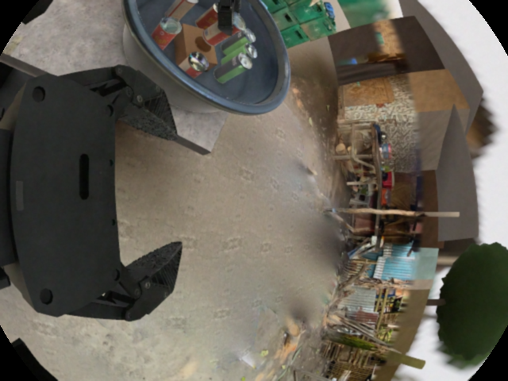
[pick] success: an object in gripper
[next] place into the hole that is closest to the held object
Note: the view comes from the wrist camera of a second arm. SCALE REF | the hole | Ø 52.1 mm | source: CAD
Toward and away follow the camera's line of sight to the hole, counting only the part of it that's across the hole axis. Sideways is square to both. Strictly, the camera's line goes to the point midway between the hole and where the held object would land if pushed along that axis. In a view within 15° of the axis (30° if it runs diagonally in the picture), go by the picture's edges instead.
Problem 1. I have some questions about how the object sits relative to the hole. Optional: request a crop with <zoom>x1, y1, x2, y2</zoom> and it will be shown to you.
<zoom>160, 0, 260, 100</zoom>
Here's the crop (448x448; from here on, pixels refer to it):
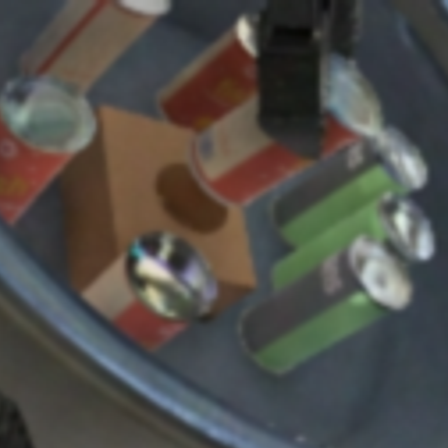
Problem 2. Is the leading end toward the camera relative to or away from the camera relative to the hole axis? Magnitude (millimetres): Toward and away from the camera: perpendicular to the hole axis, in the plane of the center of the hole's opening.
Unclear from this view: somewhere between 16.0 mm toward and 1.0 mm toward. I'd look again from closer, or from another side.
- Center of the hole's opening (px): (192,197)
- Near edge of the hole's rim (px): (170,216)
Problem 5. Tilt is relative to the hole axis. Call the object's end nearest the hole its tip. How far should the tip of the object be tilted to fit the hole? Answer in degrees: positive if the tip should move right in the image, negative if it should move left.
+5°
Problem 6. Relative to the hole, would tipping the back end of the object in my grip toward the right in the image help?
No
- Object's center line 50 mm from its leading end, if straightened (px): (284,120)
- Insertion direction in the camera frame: [-0.76, 0.04, 0.65]
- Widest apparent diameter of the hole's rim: 85 px
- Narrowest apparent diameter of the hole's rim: 55 px
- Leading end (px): (221,169)
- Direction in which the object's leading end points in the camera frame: [-0.82, 0.03, 0.57]
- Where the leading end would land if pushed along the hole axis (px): (181,202)
